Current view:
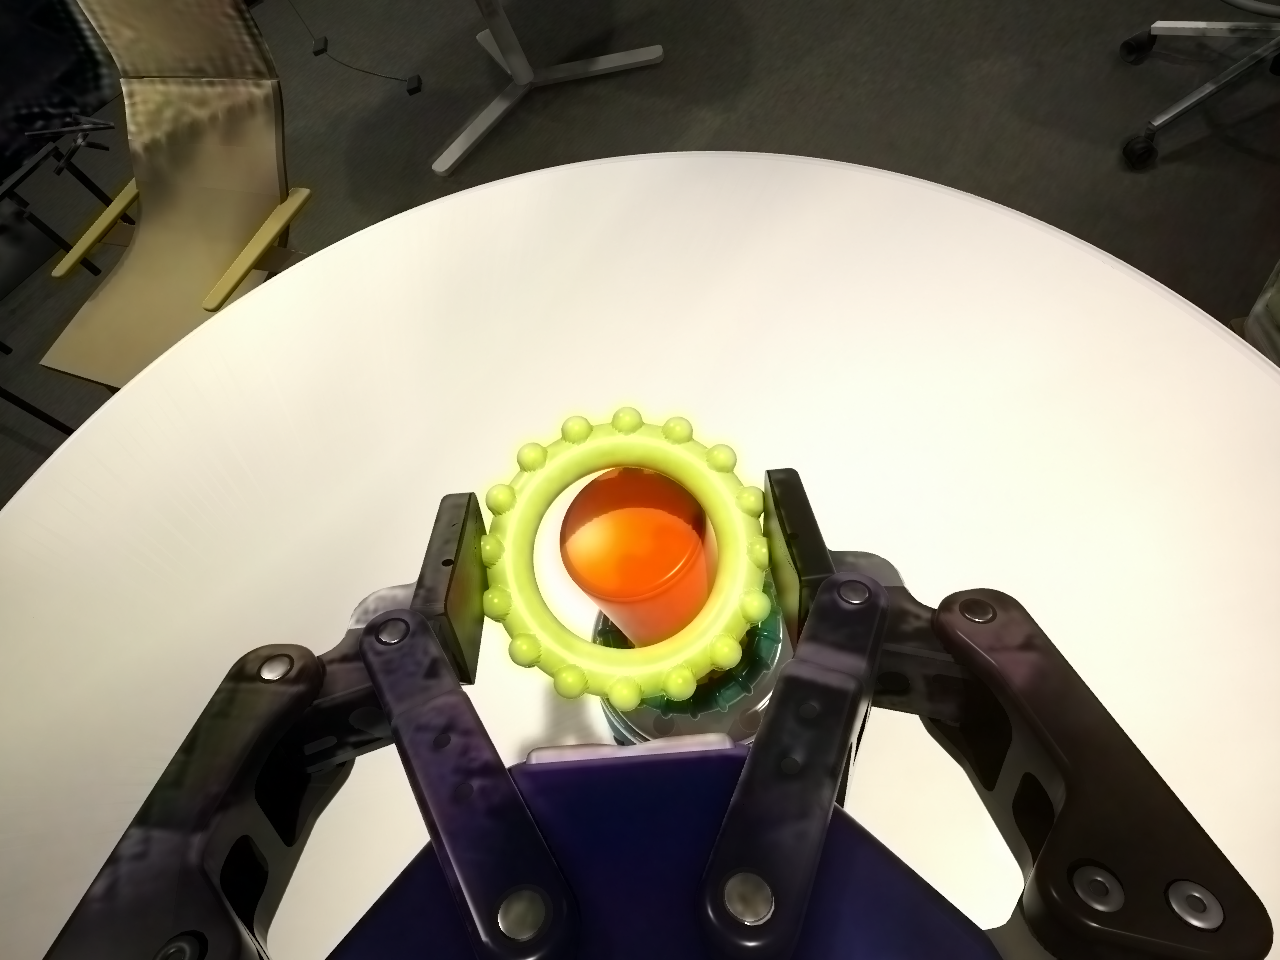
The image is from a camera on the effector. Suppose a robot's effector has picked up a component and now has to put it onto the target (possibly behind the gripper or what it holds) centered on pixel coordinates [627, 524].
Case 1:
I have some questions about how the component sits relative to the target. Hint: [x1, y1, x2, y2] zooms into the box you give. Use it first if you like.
[450, 330, 880, 760]
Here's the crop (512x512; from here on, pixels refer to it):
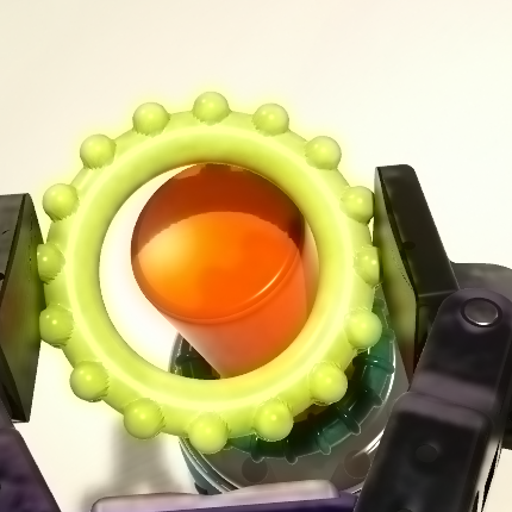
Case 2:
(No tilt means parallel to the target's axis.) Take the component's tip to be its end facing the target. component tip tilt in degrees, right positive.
-15
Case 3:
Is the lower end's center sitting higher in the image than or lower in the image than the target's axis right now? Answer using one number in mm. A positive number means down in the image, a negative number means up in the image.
16.4
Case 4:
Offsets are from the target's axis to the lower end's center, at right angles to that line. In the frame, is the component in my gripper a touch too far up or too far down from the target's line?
down
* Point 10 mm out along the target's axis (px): (197, 211)
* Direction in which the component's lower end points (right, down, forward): [0.01, 0.24, 0.97]
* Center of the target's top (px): (211, 231)
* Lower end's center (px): (210, 274)
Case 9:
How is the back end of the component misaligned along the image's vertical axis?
Tilted down
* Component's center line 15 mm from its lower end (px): (208, 262)
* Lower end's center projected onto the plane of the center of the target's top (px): (228, 299)
